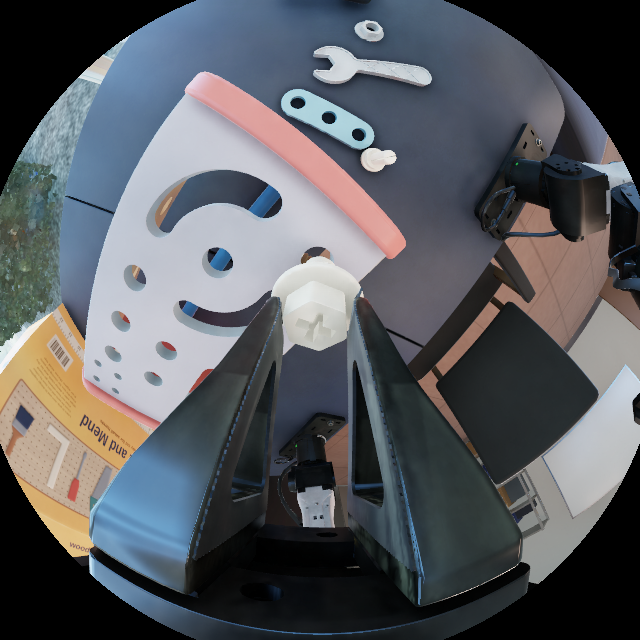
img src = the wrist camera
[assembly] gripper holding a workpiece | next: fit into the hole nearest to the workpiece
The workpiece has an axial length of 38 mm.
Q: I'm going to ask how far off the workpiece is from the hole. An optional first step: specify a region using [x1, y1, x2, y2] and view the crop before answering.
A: [260, 220, 410, 370]
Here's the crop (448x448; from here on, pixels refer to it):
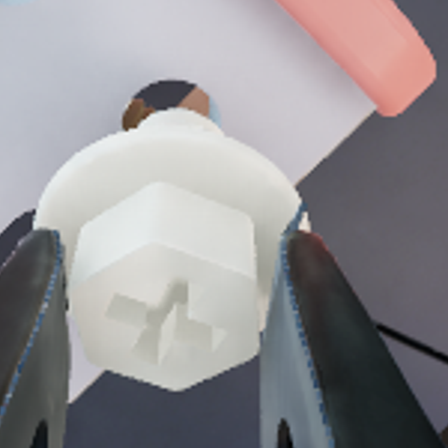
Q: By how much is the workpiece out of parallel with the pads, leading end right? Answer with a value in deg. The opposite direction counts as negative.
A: 0
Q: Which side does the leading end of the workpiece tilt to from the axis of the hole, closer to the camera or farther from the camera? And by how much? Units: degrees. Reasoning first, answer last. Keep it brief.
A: Leading end at (176, 143)
30 mm back along its center line: (165, 275)
If it were straight, that would be at (209, 241)
The difference has a component of 21.9 px farther from the camera
At about 7.6 px/mm, that's 21.9 / 7.6 = 2.9 mm
Its rear end leans asin(2.9 / 30) = 6° that way, so its leading end points closer to the camera
Final answer: closer, 6°
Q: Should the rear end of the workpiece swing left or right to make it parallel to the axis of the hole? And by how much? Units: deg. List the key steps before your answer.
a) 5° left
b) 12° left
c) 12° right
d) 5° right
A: Leading end at (176, 143)
30 mm back along its center line: (165, 275)
If it were straight, that would be at (209, 241)
The difference has a component of 53.0 px left
At about 8.9 px/mm, that's 53.0 / 8.9 = 6.0 mm
Its rear end leans asin(6.0 / 30) = 12° that way, so its leading end points right
Final answer: c
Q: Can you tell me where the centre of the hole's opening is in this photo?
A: (170, 126)
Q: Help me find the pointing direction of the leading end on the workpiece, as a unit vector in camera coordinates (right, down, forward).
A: [0.04, -0.67, 0.74]
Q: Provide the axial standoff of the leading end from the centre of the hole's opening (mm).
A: 6.3 mm
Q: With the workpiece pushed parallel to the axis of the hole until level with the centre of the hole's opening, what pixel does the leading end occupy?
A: (171, 129)
